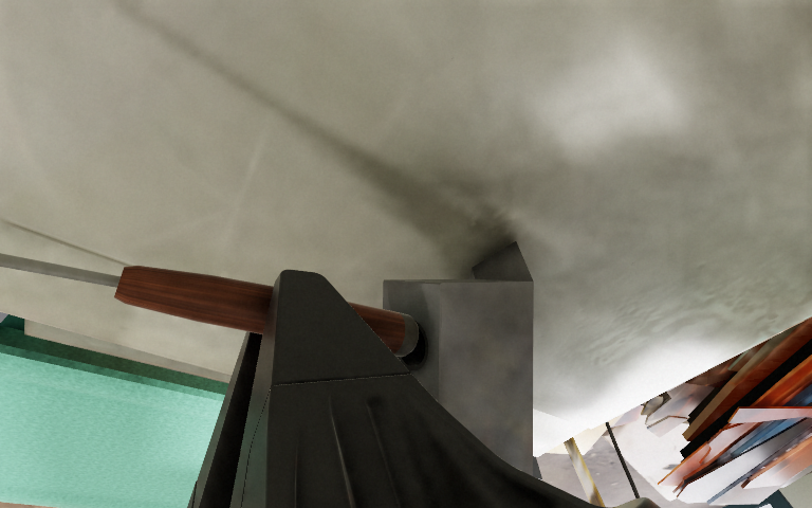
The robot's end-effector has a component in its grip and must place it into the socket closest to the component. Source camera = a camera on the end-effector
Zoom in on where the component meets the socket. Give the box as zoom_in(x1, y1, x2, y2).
zoom_in(370, 270, 480, 380)
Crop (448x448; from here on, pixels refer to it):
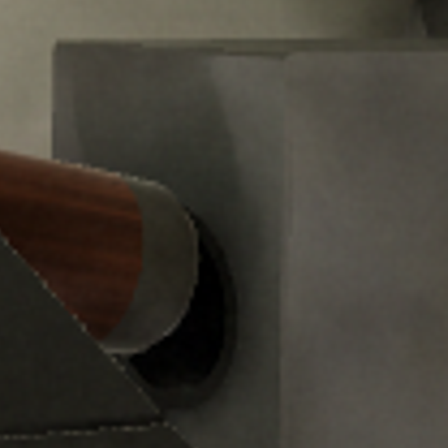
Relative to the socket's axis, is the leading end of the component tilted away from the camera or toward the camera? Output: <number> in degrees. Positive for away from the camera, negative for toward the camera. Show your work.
If it were straight, the component would be seen about 50° from end-on
It's seen about 52° from end-on
Its back end leans 52 - 50 = 2° away from the camera, so its leading end points toward the camera
Answer: -2
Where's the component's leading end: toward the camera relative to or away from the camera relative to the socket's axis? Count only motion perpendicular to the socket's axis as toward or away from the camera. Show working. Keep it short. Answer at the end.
Leading end at (157, 270), socket at (166, 304)
Gap along the axis ≈ 4.2 mm
Pushed straight in, it lands at (201, 265)
Its miss has a component of 40.3 px toward the camera
Scale that way ≈ 9.0 px/mm
Offset = 40.3 / 9.0 = 4.5 mm
Answer: toward
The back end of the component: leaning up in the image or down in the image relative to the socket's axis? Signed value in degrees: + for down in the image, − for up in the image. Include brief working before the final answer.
Leading end at (157, 270)
10 mm back along its center line: (41, 249)
If it were straight, that would be at (44, 285)
The difference has a component of 36.8 px up in the image
At about 15.22 px/mm, that's 36.8 / 15.22 = 2.4 mm
Its back end leans asin(2.4 / 10) = 14° that way, so its leading end points down in the image
Answer: -14
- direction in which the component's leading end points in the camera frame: [0.78, 0.26, 0.56]
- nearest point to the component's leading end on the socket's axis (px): (122, 311)
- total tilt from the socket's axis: 14°
